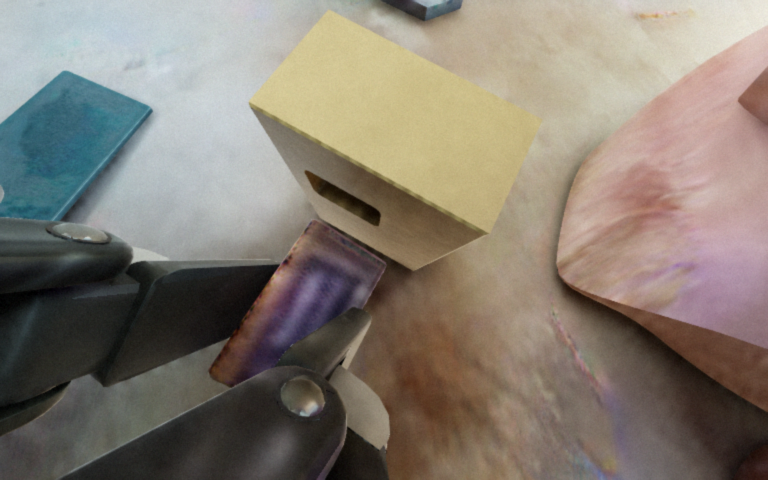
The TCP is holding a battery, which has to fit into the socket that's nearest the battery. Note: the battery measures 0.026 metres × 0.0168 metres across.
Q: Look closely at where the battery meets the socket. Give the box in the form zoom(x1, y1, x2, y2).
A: zoom(230, 120, 550, 440)
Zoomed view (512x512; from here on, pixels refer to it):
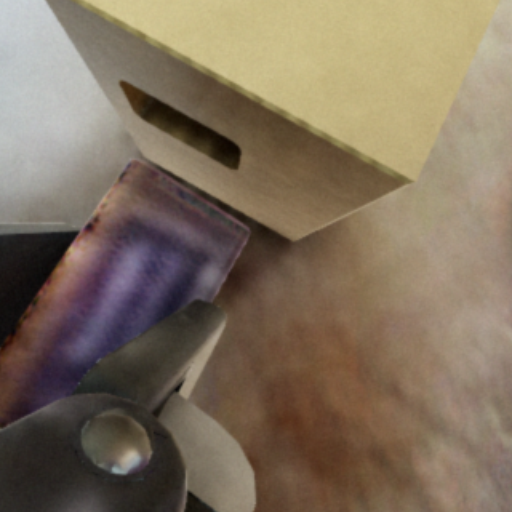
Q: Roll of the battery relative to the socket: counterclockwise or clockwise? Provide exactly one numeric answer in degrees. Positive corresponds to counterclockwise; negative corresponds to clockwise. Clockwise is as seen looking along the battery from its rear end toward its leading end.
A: -15
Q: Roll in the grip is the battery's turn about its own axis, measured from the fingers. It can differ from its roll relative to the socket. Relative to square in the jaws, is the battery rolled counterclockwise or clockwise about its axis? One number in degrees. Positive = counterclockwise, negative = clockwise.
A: -24
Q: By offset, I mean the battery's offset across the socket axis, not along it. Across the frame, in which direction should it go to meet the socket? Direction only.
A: left
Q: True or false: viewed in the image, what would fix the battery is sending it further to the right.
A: False
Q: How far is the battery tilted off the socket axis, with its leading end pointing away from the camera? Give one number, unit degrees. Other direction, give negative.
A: 1
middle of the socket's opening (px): [182, 129]
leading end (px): [189, 197]
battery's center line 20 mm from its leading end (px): [133, 287]
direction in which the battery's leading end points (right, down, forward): [0.49, -0.84, 0.24]
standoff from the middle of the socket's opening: 12 mm
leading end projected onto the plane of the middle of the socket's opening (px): [219, 149]
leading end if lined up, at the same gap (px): [152, 176]
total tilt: 1 deg
